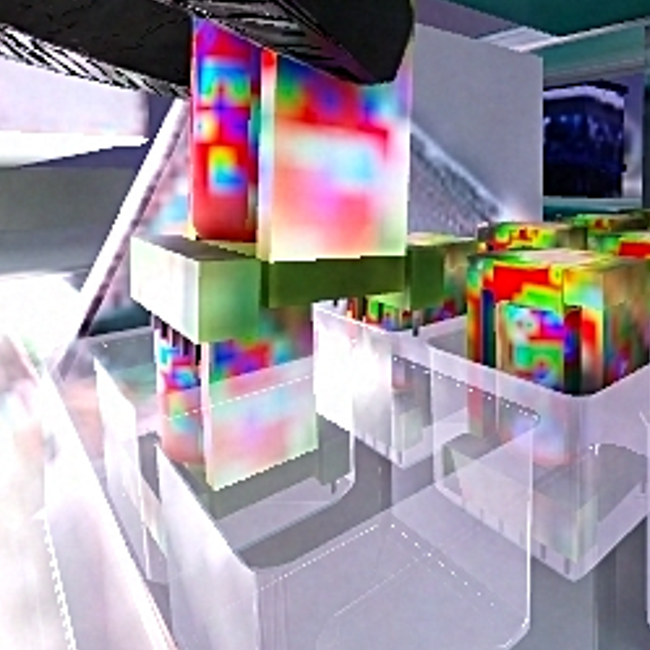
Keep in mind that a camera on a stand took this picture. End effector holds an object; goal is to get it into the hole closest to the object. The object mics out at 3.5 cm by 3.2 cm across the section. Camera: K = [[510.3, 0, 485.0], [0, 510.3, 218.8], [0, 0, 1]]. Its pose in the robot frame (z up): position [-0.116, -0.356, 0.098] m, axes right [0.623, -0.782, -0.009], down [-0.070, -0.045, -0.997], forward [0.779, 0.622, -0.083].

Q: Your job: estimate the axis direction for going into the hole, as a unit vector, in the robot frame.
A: [0.00, 0.00, -1.00]

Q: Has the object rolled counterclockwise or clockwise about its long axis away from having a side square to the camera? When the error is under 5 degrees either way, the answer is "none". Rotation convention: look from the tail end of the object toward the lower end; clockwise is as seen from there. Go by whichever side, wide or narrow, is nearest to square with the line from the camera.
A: Counterclockwise

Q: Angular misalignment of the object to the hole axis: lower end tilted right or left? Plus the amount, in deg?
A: 4 degrees left

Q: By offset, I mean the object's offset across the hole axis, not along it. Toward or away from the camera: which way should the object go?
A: Toward the camera

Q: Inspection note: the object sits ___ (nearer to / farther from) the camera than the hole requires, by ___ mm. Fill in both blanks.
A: Farther from, 11.2 mm

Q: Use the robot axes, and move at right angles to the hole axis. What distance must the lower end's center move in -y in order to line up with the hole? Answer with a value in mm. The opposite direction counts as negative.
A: +13.5

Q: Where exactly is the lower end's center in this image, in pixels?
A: [288, 332]

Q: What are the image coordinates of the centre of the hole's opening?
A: [346, 420]

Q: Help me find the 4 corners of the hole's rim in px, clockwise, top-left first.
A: [143, 422], [385, 351], [549, 418], [256, 580]

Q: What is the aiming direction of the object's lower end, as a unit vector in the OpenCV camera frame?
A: [-0.05, 1.00, 0.04]

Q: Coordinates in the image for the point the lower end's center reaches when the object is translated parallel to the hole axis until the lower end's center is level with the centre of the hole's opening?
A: [290, 396]

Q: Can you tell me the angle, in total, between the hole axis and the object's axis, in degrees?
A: 4
